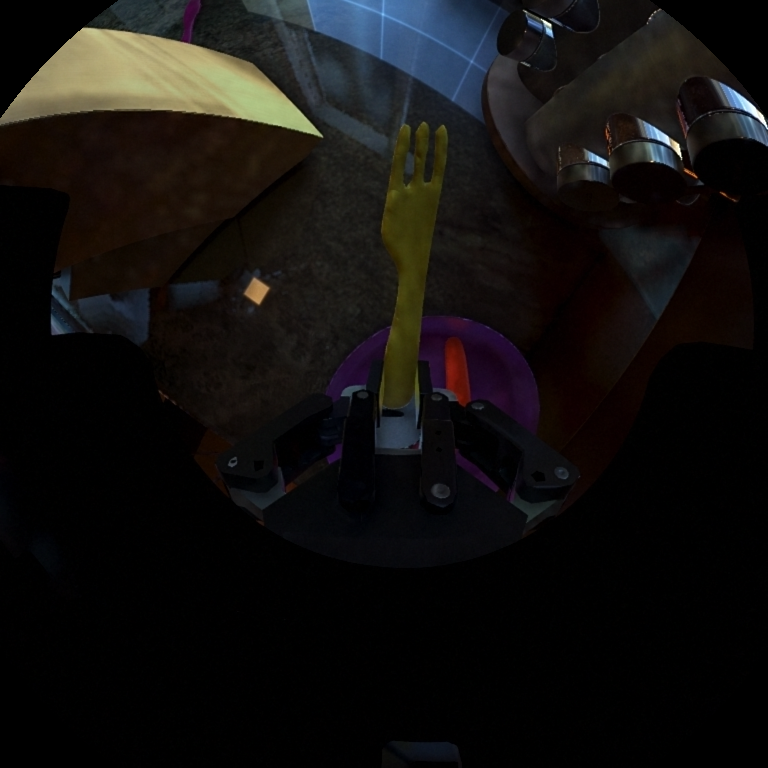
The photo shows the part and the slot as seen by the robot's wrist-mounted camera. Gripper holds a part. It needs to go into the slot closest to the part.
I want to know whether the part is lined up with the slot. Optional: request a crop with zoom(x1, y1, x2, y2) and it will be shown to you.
zoom(340, 320, 470, 450)
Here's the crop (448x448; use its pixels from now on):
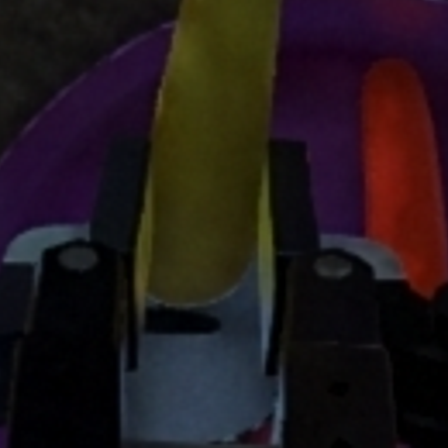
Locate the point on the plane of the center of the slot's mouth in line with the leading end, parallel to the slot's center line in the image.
[180, 323]
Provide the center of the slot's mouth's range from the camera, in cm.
21.2 cm
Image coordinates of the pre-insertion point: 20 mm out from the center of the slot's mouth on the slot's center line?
[179, 250]
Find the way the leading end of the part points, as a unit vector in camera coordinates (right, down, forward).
[-0.05, 0.71, 0.71]
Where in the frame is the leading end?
[185, 304]
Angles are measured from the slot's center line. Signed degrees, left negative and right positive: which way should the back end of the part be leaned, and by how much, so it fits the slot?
+6°
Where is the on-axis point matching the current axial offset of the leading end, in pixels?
[166, 301]
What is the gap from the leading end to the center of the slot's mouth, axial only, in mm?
5.9
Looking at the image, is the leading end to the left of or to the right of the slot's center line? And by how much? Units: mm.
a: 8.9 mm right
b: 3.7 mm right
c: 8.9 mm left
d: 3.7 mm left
b
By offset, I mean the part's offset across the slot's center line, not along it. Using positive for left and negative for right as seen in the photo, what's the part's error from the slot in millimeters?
-3.7 mm
